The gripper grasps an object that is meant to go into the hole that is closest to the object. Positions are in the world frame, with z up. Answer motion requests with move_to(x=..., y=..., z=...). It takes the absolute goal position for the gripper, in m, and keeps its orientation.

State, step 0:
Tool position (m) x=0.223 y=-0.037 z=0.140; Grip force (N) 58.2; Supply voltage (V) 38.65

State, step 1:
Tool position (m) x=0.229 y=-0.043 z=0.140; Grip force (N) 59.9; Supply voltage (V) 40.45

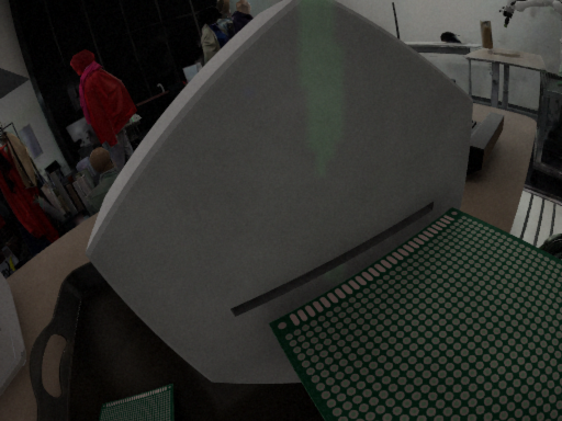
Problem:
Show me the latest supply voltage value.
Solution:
40.45 V
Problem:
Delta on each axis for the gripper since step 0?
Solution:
x=0.006 y=-0.006 z=0.000
